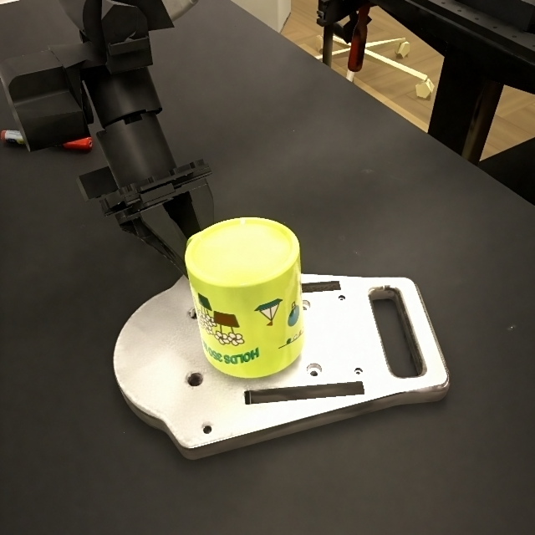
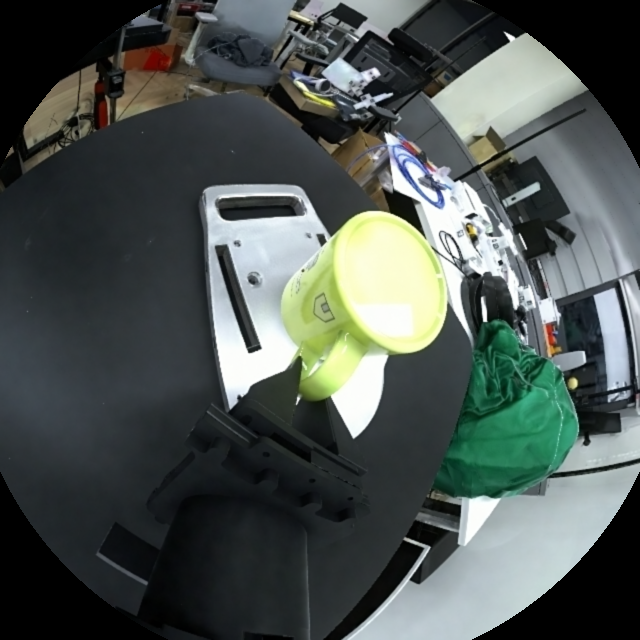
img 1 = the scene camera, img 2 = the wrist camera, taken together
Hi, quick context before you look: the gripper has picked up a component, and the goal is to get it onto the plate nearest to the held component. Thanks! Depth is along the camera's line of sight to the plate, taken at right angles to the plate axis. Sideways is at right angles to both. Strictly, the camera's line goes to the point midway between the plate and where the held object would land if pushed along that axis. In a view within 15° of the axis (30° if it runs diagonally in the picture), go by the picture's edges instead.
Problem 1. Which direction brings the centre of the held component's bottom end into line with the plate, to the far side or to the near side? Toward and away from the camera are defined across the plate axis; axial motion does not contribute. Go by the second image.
Near side
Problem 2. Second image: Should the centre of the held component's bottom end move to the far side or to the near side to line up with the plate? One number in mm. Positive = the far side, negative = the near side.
-8.0
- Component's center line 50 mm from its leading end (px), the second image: [358, 296]
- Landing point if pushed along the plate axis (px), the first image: [255, 351]
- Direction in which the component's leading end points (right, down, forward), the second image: [-0.40, 0.17, 0.90]
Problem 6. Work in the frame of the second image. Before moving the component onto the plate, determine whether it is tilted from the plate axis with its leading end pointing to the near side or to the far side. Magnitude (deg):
Far side, 9°
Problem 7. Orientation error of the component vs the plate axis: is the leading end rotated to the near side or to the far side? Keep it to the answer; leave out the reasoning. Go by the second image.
Far side
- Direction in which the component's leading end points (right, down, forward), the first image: [0.08, 0.78, 0.62]
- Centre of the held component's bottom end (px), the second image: [327, 310]
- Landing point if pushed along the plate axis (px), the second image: [317, 316]
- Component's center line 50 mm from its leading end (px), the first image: [248, 294]
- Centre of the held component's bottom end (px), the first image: [254, 339]
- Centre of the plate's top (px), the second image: [299, 301]
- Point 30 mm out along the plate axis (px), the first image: [273, 317]
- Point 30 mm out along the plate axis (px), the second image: [316, 290]
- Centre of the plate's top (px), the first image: [274, 338]
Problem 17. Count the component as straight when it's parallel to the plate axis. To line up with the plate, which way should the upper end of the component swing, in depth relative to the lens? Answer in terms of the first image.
Toward the lens
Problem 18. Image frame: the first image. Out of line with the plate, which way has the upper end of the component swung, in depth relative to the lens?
Away from the lens
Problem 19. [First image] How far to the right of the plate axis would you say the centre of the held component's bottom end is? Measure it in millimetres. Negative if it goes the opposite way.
-17.6
